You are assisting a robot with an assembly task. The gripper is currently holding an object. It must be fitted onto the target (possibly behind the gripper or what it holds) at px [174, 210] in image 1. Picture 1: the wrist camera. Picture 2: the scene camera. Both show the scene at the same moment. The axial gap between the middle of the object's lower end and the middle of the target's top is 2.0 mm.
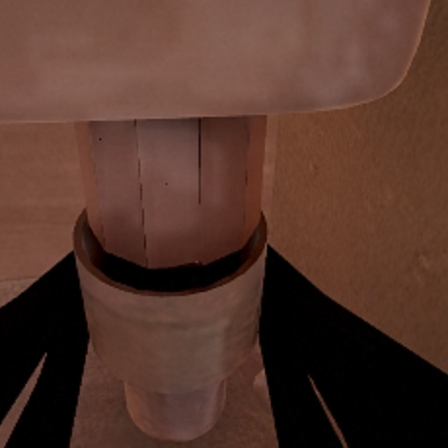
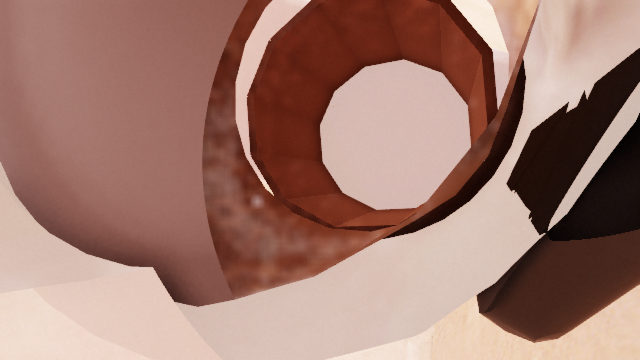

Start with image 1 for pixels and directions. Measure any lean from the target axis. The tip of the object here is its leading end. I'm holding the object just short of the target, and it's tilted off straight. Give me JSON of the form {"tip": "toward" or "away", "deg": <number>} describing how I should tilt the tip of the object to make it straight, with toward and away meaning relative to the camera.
{"tip": "away", "deg": 2}
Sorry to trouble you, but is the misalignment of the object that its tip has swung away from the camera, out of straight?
No
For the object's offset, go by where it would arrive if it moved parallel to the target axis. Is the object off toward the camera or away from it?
toward
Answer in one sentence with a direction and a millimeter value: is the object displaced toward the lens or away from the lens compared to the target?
It is displaced 2 mm toward the lens.
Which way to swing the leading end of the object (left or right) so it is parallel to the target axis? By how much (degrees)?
1 degree left
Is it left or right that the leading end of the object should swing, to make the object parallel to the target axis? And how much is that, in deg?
1 degree left
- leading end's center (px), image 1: (170, 221)
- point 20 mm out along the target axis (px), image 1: (176, 273)
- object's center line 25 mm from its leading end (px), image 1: (172, 296)
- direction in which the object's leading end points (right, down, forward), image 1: [-0.02, -0.89, -0.46]
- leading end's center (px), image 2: (351, 92)
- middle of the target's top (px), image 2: (355, 108)
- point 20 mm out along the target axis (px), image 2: (304, 70)
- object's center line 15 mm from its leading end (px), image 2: (311, 64)
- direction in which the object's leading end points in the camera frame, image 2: [0.38, -0.04, 0.92]
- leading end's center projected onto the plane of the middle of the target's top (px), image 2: (355, 95)
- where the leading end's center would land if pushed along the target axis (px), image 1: (170, 214)
